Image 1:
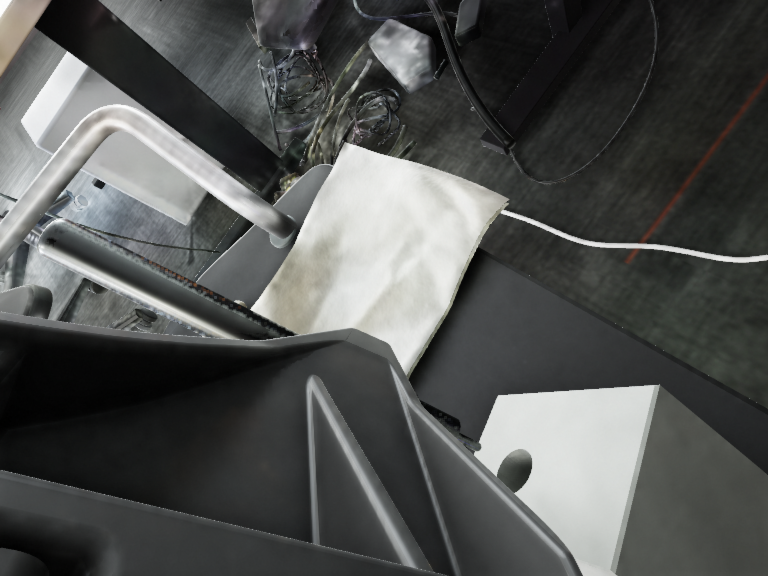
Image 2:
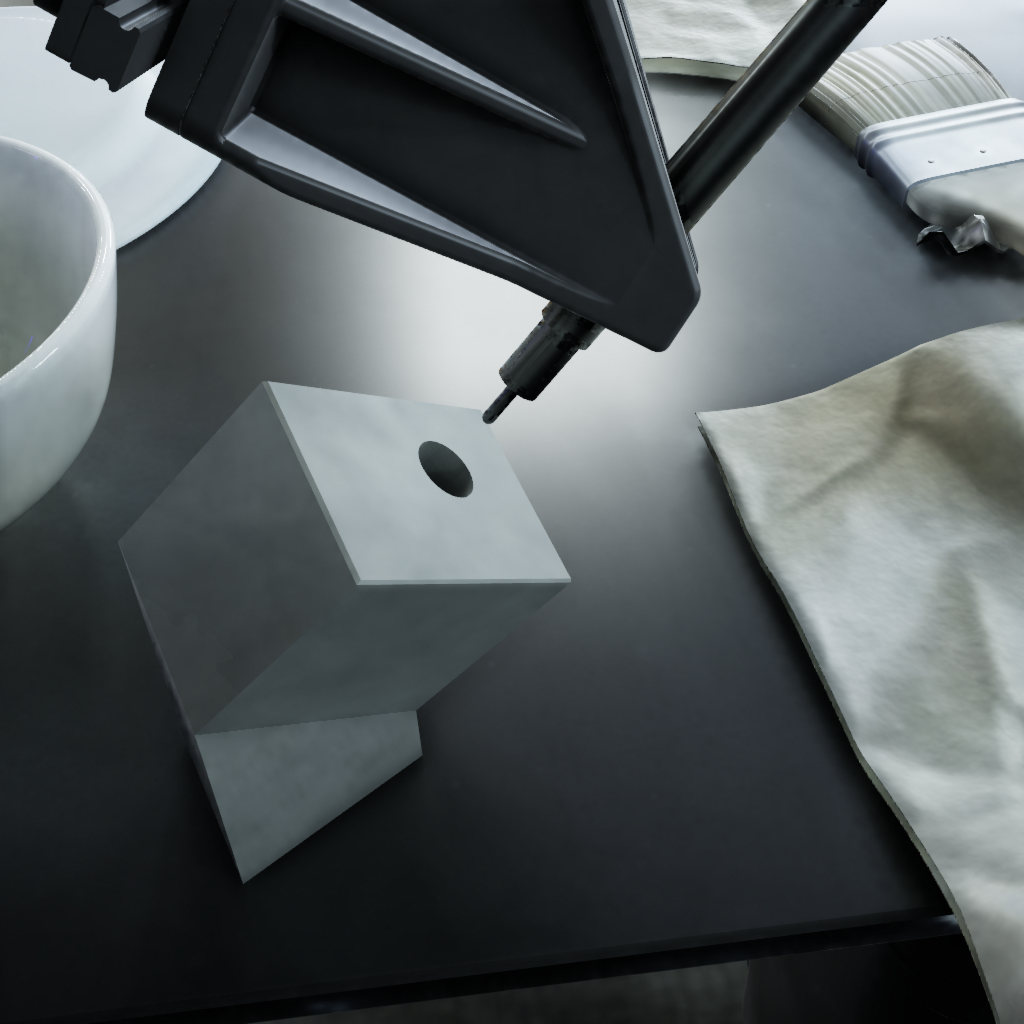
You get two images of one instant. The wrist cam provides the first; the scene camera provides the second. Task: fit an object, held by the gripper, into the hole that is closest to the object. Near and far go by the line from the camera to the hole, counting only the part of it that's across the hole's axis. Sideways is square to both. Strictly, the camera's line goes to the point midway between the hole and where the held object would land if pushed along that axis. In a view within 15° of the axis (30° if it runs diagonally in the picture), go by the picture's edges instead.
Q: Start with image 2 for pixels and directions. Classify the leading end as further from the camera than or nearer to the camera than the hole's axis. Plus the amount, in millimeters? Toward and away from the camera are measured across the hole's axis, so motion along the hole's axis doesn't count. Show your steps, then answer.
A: Image 2: leading end at (484, 422), hole at (446, 469)
Image 1: leading end at (480, 448), hole at (513, 471)
Let g be the gap along the axis, d the offset away from image 2's camera, and s the offset downward in image 2
s ≈ -1.3 mm
In image 2 it looks 10.4 mm out along the axis: 0.86 g + 0.51 d = 10.4
In image 1 it looks 0.2 mm across the axis (down is positive): 0.73 d - 0.68 s = 0.2
Solving: g = 12.6 mm, d = -0.9 mm
So: 0.9 mm nearer

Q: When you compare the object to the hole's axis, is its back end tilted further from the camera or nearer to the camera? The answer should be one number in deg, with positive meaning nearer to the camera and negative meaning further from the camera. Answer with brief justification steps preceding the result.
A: If it were straight, the object would be seen about 62° from end-on
It's seen about 67° from end-on
Its back end leans 67 - 62 = 5° further from the camera, so its leading end points nearer to the camera
So: -5

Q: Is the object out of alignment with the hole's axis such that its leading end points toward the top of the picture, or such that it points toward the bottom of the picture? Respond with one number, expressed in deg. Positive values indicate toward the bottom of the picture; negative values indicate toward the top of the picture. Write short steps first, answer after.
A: Leading end at (484, 422)
50 mm back along its center line: (674, 200)
If it were straight, that would be at (690, 226)
The difference has a component of 29.9 px toward the top of the picture
At about 6.42 px/mm, that's 29.9 / 6.42 = 4.7 mm
Its back end leans asin(4.7 / 50) = 5° that way, so its leading end points toward the bottom of the picture
So: 5

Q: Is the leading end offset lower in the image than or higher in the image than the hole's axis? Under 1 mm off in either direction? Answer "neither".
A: higher
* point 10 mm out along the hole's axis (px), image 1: (485, 451)
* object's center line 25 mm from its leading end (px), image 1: (396, 406)
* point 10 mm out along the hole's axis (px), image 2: (482, 435)
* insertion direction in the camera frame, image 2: [-0.65, 0.58, 0.50]
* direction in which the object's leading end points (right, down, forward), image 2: [-0.61, 0.67, 0.42]
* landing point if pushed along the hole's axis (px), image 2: (439, 465)
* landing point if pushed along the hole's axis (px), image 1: (516, 473)
